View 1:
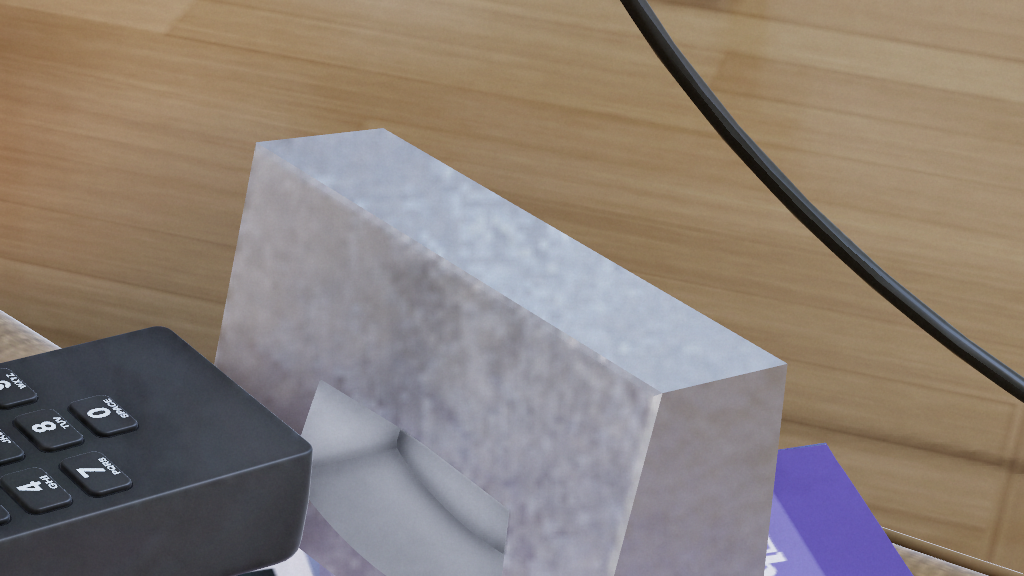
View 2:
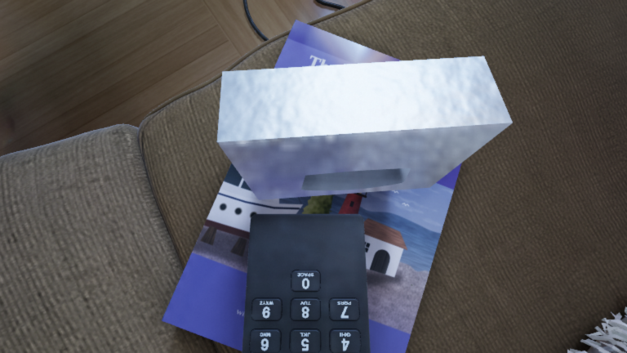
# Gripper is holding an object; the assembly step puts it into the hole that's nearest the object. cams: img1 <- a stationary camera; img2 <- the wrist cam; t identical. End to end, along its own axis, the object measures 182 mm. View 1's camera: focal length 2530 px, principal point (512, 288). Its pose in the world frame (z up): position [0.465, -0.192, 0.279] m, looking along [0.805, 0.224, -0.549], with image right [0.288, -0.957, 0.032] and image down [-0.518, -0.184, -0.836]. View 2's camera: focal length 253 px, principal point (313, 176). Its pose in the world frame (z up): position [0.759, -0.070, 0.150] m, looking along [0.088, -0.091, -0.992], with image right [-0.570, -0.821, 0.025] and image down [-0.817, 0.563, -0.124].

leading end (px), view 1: (237, 443)
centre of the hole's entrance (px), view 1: (397, 505)
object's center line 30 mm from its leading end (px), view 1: (67, 488)
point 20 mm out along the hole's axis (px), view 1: (298, 530)
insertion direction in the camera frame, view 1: [0.70, -0.13, 0.70]
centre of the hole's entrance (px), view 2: (354, 181)
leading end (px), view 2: (307, 215)
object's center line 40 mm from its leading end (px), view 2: (307, 321)
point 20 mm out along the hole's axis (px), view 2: (361, 225)
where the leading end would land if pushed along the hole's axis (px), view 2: (305, 182)
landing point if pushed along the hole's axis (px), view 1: (309, 427)

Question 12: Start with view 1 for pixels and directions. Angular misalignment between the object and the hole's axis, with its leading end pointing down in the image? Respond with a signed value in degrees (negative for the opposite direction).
-2

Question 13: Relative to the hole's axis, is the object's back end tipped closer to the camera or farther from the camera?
farther

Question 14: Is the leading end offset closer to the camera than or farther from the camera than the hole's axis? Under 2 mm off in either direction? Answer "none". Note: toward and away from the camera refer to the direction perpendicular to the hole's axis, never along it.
farther
